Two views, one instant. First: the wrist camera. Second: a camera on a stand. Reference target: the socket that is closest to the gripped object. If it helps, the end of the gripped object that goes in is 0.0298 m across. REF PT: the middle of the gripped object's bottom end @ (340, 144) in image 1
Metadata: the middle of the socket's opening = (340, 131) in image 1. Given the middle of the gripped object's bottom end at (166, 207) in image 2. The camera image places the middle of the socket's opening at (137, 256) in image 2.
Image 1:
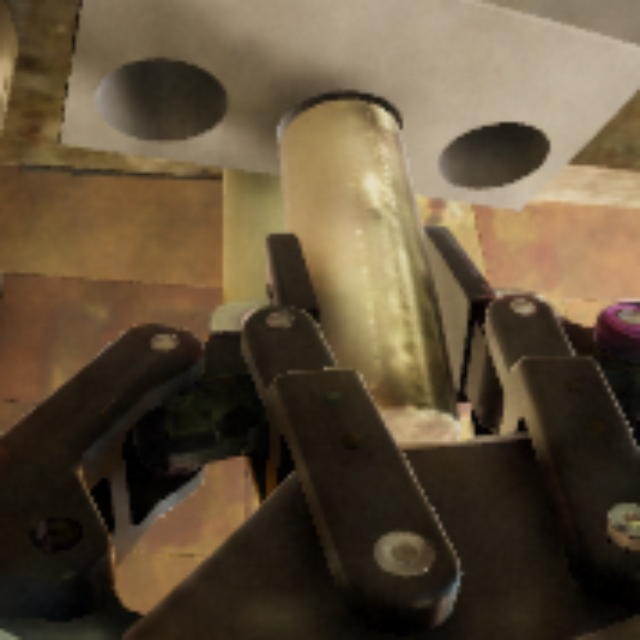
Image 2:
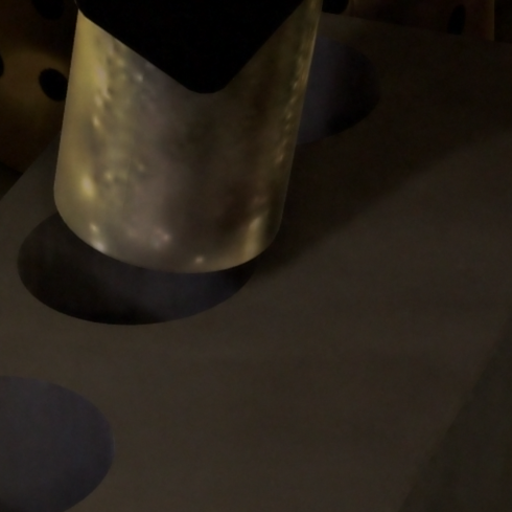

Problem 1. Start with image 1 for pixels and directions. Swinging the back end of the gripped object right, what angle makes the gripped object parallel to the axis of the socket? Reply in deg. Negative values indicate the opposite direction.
-2.6
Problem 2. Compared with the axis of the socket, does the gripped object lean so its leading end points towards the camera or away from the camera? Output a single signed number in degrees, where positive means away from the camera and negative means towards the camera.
10.4
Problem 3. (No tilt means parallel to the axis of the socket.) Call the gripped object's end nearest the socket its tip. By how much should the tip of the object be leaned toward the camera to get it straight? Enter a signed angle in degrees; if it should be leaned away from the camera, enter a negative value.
10.4°
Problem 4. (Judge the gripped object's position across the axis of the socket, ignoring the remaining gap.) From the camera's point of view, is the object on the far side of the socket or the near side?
The near side
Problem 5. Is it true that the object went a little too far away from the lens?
No
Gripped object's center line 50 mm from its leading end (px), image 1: (367, 317)
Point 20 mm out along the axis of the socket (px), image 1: (347, 199)
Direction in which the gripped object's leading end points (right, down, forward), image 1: [0.03, -0.72, 0.69]
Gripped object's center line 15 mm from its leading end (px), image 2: (182, 110)
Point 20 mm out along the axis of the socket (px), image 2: (129, 124)
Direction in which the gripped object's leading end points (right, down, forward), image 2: [-0.13, 0.78, 0.61]
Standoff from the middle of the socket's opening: 7 mm
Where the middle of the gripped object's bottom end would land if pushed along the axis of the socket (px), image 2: (169, 252)
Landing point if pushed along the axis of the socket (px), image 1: (337, 121)
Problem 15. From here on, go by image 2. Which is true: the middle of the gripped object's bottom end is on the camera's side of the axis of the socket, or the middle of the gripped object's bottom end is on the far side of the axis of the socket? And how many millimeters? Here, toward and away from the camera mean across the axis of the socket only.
0 mm
